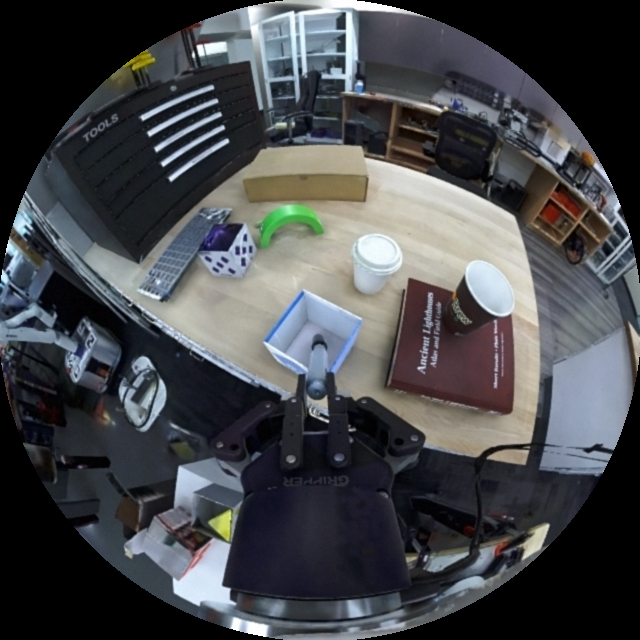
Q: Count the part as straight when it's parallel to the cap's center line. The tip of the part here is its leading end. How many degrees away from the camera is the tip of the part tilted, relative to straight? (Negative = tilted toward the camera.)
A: 2°
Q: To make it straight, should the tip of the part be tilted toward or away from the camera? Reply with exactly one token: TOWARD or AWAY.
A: TOWARD
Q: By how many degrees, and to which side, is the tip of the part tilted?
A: 3° to the right
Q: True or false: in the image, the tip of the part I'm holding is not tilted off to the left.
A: True
